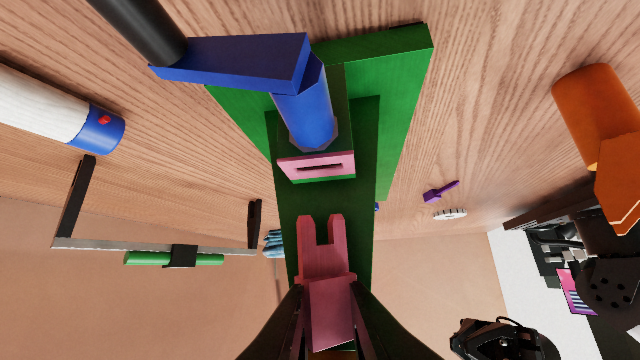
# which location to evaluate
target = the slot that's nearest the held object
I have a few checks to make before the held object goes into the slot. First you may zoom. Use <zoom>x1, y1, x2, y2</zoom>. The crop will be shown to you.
<zoom>220, 80, 500, 360</zoom>
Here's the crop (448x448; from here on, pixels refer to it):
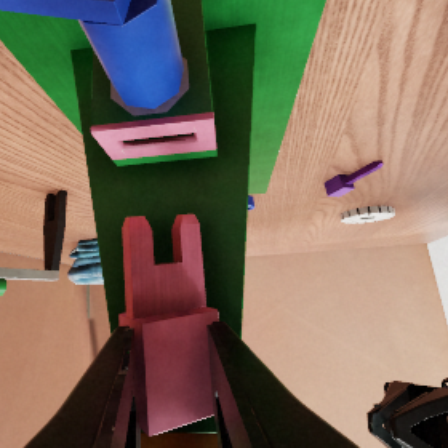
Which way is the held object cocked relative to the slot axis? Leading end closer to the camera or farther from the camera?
Closer
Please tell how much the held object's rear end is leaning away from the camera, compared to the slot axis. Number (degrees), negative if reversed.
10.1
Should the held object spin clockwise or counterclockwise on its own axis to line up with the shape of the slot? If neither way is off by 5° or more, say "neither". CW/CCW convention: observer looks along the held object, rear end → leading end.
Counterclockwise
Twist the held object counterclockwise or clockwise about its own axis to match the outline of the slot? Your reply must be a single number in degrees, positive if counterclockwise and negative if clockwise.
36.4
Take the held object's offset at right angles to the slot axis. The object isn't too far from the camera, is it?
No, it isn't.
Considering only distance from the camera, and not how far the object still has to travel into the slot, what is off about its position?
It is too close to the camera
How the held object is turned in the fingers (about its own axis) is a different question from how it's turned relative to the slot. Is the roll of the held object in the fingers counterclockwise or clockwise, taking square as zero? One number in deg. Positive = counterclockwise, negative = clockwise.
-27.8
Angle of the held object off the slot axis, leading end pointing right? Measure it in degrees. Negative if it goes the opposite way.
-1.5
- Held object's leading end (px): (161, 215)
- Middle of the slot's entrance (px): (157, 141)
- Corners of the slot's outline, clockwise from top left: (118, 141), (194, 133), (196, 141), (123, 149)
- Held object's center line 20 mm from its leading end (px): (166, 298)
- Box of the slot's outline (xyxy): [118, 133, 196, 149]
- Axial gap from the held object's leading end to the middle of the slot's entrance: 21.1 mm
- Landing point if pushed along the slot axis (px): (158, 139)
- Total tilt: 10.2°
